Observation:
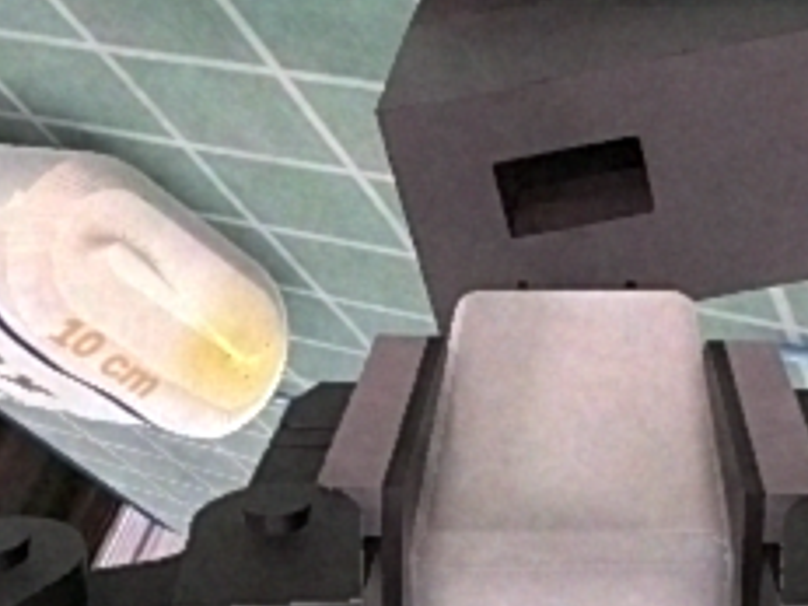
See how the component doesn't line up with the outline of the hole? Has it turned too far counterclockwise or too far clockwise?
clockwise
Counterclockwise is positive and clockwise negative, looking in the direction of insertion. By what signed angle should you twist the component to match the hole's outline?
+13°
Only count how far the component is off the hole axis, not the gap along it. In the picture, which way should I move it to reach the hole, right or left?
left
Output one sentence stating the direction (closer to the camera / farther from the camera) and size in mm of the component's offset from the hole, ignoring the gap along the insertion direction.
The component is 10 mm farther from the camera.
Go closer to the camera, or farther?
Closer.
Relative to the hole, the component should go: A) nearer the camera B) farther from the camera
A
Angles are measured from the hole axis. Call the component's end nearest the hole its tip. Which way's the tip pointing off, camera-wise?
Away from the camera.
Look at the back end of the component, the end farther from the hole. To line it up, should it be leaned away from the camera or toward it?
Away
